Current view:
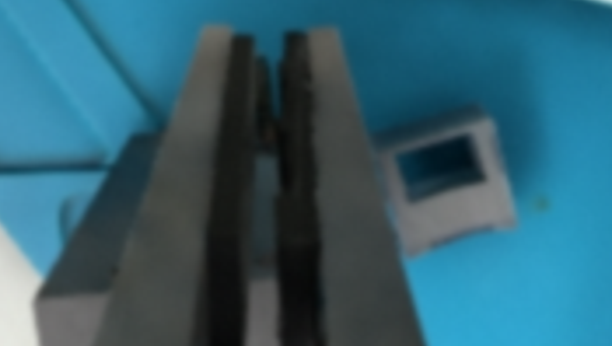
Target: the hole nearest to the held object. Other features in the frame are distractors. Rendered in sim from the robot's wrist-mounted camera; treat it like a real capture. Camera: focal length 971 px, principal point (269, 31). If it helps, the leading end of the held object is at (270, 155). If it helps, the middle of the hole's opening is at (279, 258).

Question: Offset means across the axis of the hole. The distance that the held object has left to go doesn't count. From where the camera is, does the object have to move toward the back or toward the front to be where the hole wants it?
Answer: back
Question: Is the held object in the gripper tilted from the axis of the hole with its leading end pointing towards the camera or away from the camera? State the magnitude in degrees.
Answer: 0 degrees
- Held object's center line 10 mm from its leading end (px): (262, 84)
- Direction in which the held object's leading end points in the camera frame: [0.11, 0.98, 0.19]
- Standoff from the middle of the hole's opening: 16 mm
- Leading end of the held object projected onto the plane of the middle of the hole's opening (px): (283, 263)
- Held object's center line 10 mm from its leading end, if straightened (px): (262, 85)
